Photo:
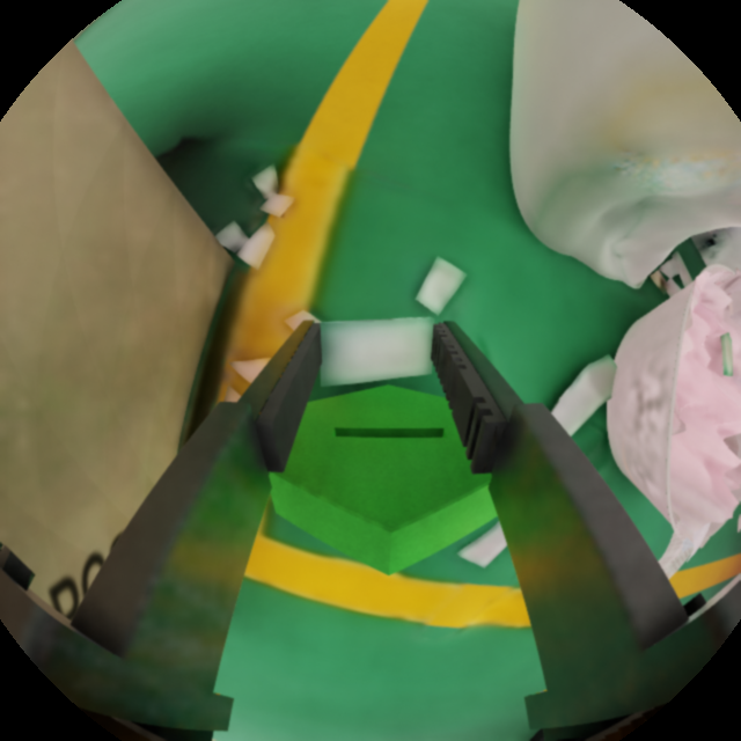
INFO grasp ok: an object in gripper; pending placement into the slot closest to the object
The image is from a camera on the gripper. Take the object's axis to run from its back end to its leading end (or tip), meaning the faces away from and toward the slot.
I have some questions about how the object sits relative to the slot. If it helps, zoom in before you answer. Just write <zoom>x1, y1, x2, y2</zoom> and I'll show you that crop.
<zoom>230, 250, 490, 510</zoom>
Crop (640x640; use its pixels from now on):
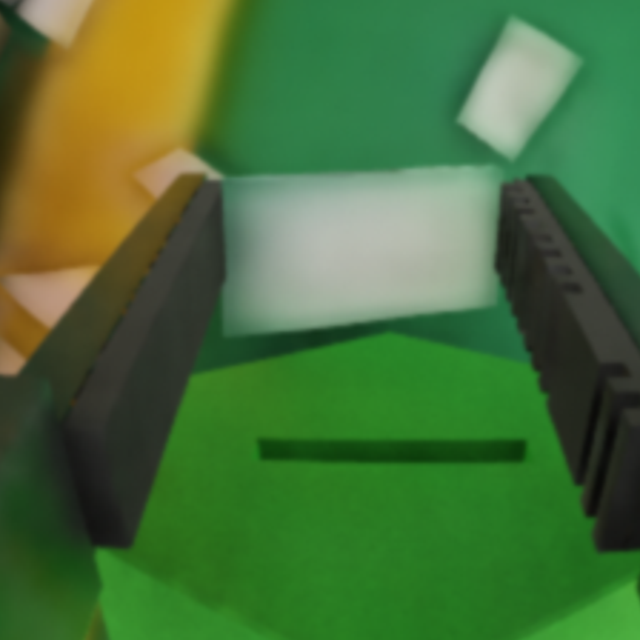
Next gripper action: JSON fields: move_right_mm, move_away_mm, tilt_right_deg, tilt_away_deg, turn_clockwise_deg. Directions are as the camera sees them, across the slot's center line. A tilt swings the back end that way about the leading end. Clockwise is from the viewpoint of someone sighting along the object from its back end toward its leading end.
{"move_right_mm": 4.5, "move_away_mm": 0.3, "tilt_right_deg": 0, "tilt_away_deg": 1, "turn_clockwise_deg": 13}
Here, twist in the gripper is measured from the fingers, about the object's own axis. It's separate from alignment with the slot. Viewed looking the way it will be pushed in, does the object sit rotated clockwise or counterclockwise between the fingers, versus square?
counterclockwise
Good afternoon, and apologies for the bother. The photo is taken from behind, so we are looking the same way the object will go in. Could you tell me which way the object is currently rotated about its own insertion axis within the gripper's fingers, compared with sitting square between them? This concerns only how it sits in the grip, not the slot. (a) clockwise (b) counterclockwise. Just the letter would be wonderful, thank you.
b
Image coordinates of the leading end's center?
(362, 321)
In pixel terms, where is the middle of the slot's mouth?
(393, 451)
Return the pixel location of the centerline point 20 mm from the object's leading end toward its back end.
(361, 176)
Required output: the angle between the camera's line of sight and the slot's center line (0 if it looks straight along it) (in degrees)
58 degrees
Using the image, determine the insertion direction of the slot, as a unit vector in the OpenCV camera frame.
[0.01, 0.94, 0.35]
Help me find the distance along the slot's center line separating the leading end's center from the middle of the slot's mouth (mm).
21 mm
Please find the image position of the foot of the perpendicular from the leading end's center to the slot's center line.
(395, 320)
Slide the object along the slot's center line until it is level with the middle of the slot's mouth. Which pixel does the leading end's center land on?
(362, 452)
